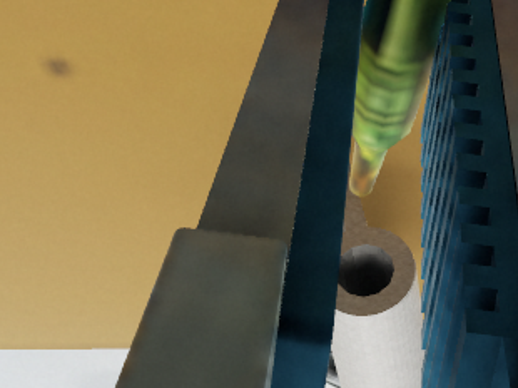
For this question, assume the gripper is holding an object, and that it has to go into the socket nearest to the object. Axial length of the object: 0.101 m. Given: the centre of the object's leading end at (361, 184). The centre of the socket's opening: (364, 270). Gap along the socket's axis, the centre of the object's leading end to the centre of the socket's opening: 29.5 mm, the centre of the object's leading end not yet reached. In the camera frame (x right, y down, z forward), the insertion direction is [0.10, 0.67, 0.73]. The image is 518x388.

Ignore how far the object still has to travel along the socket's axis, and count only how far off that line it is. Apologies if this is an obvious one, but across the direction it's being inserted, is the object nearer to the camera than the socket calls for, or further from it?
nearer

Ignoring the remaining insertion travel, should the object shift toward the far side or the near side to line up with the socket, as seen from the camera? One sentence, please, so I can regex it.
It should shift toward the far side.

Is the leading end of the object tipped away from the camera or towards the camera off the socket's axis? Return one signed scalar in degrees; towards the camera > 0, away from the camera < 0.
-17

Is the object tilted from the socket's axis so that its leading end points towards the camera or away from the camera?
Away
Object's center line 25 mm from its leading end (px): (380, 112)
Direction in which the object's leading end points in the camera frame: [-0.08, 0.45, 0.89]
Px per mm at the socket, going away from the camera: 5.8
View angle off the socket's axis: 31 degrees
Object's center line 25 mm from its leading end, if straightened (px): (339, 60)
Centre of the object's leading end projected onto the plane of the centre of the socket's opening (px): (381, 297)
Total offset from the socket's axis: 5.4 mm
